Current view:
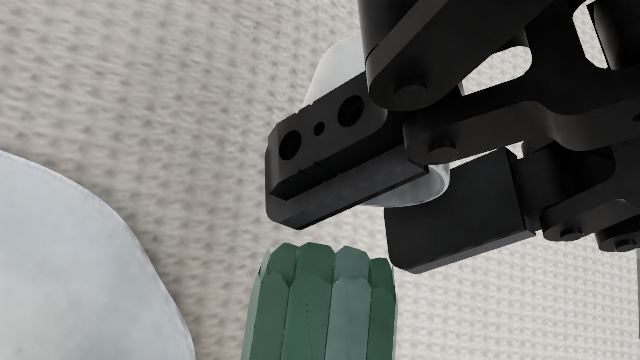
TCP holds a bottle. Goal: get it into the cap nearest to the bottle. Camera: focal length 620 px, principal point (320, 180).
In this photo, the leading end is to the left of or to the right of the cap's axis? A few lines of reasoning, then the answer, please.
Leading end at (329, 260), cap at (368, 181)
Gap along the axis ≈ 21.3 mm
Pushed straight in, it lands at (338, 175)
Its miss has a component of 30.7 px left
Scale that way ≈ 4.12 px/mm
Offset = 30.7 / 4.12 = 7.5 mm
Final answer: left
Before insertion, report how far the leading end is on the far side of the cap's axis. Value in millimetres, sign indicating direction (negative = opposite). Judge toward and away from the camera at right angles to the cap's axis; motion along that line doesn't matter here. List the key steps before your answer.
Leading end at (329, 260), cap at (368, 181)
Gap along the axis ≈ 21.3 mm
Pushed straight in, it lands at (338, 175)
Its miss has a component of 3.3 px to the near side
Scale that way ≈ 1.5 px/mm
Offset = 3.3 / 1.5 = 2.2 mm
Final answer: -2.2
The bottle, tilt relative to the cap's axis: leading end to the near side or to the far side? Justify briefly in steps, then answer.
If it were straight, the bottle would be seen about 76° from end-on
It's seen about 75° from end-on
Its tail end leans 76 - 75 = 1° to the near side, so its leading end points to the far side
Final answer: far side
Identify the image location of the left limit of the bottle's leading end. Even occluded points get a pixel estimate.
(264, 254)
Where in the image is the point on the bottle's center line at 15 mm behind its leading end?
(322, 326)
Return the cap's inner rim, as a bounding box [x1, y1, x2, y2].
[298, 152, 439, 204]
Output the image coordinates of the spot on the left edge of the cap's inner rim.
(298, 174)
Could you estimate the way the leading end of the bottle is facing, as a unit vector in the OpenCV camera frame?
[0.11, -0.92, 0.38]
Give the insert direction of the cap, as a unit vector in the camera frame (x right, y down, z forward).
[0.11, -0.93, 0.36]
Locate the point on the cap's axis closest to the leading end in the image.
(361, 266)
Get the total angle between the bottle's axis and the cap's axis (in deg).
2
